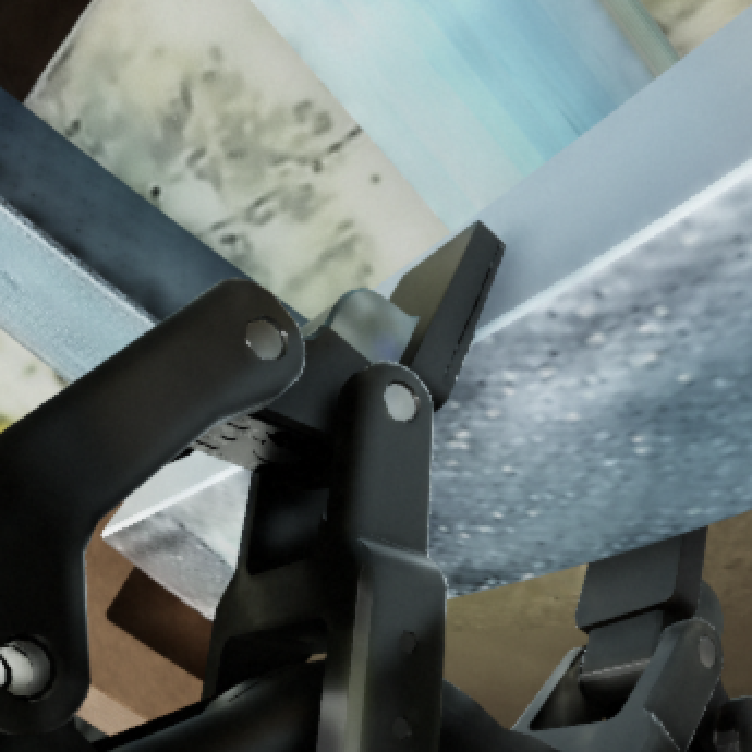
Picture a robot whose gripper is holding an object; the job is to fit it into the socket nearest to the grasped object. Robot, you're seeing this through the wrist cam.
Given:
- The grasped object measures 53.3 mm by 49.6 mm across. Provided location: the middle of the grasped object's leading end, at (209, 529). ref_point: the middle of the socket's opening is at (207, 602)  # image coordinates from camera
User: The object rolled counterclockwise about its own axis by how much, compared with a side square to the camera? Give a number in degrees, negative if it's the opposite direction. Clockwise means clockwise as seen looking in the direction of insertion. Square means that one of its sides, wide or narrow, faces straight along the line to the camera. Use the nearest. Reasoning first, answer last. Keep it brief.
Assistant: Across its leading end, its midline runs from (143, 475) to (274, 578)
Square to the camera, that would run from (176, 451) to (244, 606)
So it's rolled about 32° counterclockwise
=> 32
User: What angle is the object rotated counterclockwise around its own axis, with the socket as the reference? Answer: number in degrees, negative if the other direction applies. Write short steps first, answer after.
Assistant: Across its leading end, its midline runs from (143, 475) to (274, 578)
Matched to the socket, that would run from (142, 476) to (274, 577)
So it's rolled about 1° clockwise
=> -1
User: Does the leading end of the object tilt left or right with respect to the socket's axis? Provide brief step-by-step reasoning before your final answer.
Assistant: Leading end at (209, 529)
50 mm back along its center line: (293, 494)
If it were straight, that would be at (286, 471)
The difference has a component of 8.8 px right
At about 3.48 px/mm, that's 8.8 / 3.48 = 2.5 mm
Its rear end leans asin(2.5 / 50) = 3° that way, so its leading end points left
=> Left
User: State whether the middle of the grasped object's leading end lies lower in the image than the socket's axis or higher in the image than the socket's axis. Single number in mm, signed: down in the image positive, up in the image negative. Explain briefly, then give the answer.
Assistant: Leading end at (209, 529), socket at (207, 602)
Gap along the axis ≈ 25.5 mm
Pushed straight in, it lands at (178, 551)
Its miss has a component of 43.9 px up in the image
Scale that way ≈ 2.77 px/mm
Offset = 43.9 / 2.77 = 15.8 mm
=> -15.8
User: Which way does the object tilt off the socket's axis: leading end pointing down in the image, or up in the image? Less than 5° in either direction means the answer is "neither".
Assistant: Up
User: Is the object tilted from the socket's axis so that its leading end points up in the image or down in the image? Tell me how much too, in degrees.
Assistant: 7° up
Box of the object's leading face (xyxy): [98, 418, 306, 641]
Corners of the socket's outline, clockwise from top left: (174, 501), (300, 587), (243, 705), (102, 616)
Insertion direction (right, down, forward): [-0.52, 0.61, 0.60]
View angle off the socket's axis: 28°
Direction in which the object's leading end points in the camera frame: [-0.56, 0.50, 0.66]
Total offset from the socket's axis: 19.7 mm
